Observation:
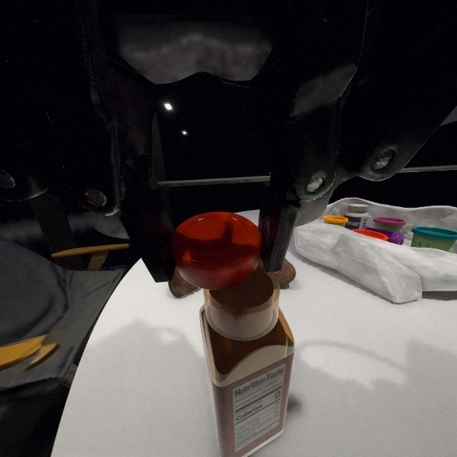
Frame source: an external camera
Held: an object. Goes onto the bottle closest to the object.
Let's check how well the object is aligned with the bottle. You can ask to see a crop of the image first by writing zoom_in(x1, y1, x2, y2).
zoom_in(130, 200, 310, 380)
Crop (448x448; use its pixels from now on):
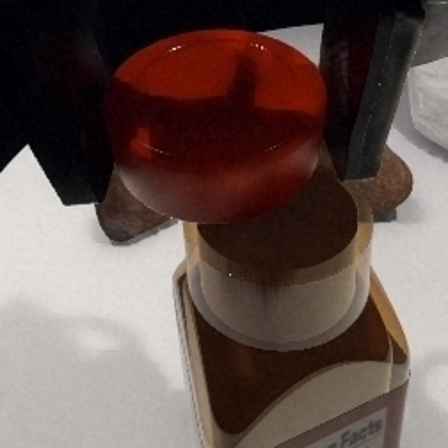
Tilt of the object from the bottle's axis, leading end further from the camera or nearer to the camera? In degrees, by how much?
further, 18 degrees
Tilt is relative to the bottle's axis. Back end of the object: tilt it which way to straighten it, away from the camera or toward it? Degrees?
Away from the camera, 18°
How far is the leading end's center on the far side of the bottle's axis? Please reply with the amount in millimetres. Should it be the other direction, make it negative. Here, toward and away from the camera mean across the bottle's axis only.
10.5
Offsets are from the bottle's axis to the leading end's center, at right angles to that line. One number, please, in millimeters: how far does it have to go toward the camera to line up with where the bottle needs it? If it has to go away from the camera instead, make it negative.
+10.5 mm
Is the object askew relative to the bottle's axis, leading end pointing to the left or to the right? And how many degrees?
left, 2 degrees
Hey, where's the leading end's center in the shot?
[218, 133]
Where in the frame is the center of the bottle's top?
[275, 204]
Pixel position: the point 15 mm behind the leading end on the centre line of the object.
[215, 80]
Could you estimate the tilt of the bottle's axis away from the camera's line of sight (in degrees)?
52 degrees
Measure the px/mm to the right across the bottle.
4.9
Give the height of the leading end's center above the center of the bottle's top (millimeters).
11.6 mm
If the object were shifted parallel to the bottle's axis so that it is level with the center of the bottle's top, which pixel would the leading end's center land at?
[222, 178]
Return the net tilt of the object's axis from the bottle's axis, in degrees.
18 degrees
